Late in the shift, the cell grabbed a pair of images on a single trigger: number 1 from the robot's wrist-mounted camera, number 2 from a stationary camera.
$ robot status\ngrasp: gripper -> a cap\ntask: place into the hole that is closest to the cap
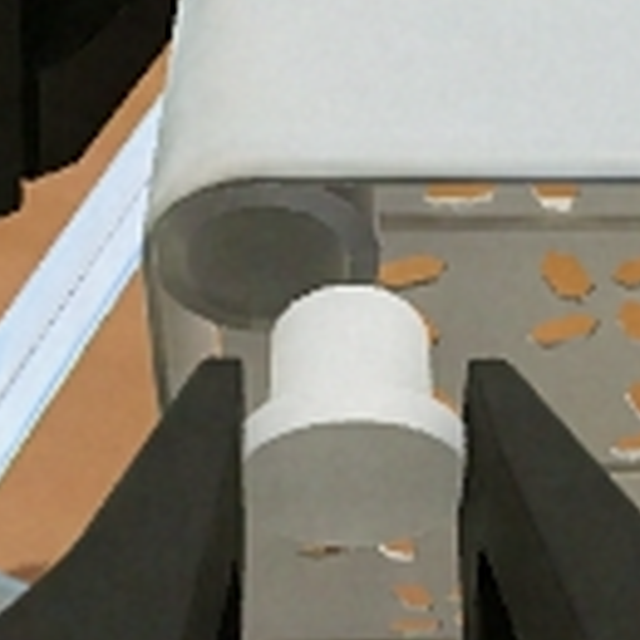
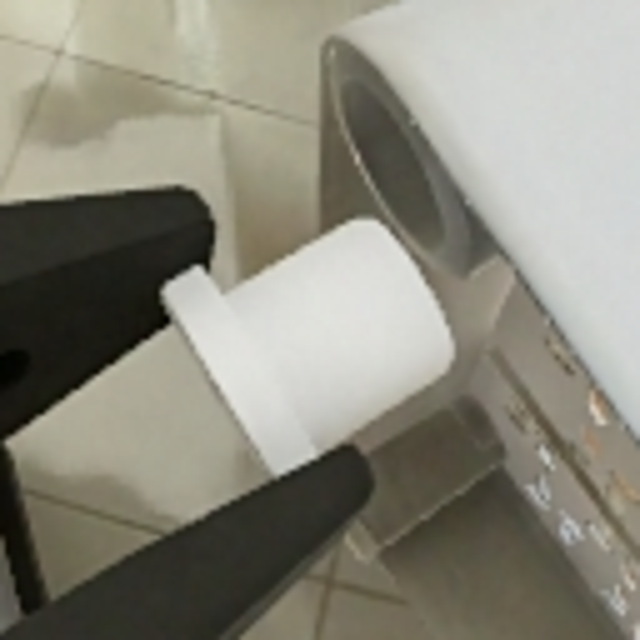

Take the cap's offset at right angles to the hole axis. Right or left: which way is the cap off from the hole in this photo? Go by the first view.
It's off to the right.
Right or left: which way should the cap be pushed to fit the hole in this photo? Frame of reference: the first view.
It should be pushed to the left.
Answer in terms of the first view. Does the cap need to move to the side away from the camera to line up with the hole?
No
